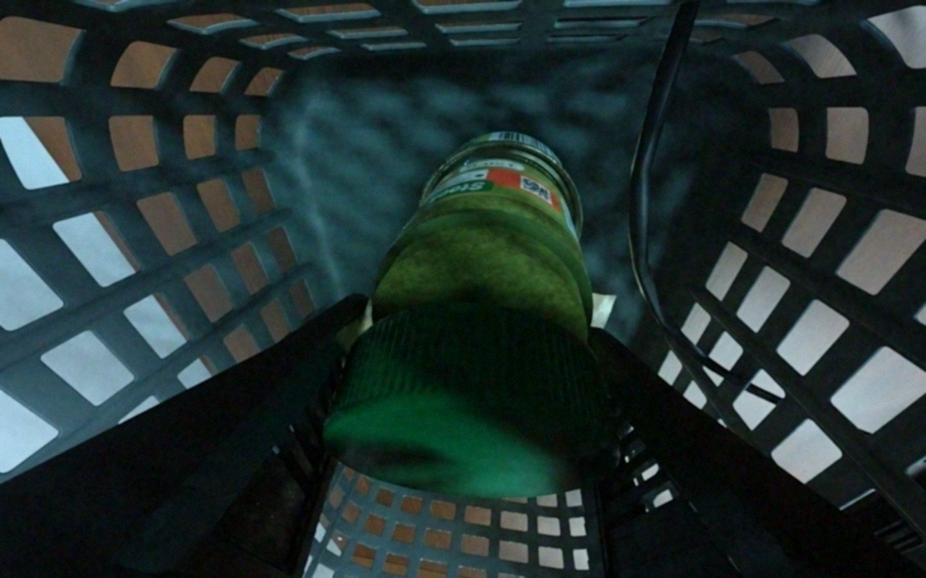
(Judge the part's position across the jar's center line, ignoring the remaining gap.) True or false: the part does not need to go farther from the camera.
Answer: True

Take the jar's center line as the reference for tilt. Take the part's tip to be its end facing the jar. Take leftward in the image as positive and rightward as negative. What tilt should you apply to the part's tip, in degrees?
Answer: -6°

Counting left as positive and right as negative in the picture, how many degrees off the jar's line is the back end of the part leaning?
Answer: -6°

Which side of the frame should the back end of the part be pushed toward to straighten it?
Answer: Left

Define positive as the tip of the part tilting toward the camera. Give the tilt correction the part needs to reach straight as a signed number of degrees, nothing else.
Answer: -10

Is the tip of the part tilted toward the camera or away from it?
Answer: toward

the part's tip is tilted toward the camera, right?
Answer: yes

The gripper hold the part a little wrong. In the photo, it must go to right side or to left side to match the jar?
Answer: Left side

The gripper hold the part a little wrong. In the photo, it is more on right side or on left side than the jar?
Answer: Right side
